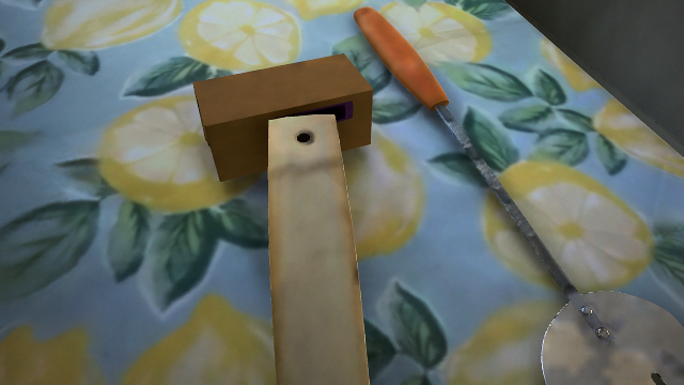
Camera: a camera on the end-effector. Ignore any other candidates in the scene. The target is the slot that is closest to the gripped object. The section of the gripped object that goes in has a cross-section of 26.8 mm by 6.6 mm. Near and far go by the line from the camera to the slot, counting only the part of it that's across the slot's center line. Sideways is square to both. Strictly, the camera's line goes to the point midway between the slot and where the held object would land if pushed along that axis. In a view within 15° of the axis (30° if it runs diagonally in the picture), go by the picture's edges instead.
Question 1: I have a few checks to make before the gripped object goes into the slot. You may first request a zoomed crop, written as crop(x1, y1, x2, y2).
crop(190, 30, 460, 300)
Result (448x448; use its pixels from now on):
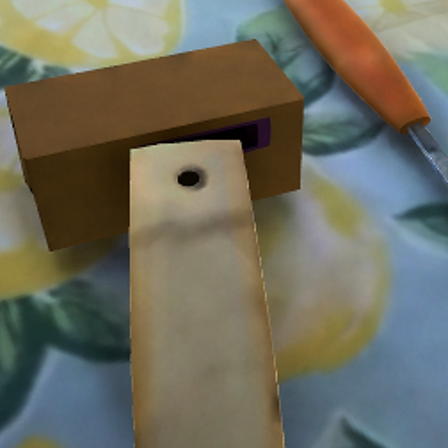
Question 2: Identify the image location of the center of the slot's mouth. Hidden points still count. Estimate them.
[206, 147]
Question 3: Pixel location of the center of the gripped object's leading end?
[184, 149]
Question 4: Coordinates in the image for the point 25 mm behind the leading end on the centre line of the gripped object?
[191, 227]
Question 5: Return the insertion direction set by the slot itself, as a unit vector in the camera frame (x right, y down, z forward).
[-0.36, -0.65, 0.67]
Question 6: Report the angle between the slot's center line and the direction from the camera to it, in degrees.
38
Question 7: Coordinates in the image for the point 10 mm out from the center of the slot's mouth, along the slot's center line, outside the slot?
[219, 169]
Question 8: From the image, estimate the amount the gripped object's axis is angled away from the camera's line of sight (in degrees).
42
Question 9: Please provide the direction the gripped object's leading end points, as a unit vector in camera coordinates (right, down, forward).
[-0.12, -0.78, 0.62]
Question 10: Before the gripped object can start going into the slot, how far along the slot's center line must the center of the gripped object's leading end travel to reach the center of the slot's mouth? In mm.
4.2 mm
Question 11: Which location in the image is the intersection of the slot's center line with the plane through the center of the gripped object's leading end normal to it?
[211, 156]
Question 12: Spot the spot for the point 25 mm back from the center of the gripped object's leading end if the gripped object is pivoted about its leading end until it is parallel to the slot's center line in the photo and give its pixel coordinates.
[218, 212]
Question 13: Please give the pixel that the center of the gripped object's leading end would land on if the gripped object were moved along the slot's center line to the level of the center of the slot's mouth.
[178, 140]
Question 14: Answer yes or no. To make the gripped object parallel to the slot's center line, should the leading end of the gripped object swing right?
No
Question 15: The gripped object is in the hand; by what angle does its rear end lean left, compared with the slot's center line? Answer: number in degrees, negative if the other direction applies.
16
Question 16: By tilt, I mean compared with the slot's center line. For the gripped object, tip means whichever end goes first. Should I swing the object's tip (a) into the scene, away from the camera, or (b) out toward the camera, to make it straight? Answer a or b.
a
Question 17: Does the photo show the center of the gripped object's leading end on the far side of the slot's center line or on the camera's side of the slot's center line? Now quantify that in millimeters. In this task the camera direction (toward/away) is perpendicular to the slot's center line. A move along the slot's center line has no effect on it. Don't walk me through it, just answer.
5.9 mm to the camera's side
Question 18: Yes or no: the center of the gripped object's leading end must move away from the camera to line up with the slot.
Yes
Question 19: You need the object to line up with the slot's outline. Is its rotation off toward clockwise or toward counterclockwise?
It's off toward counterclockwise.
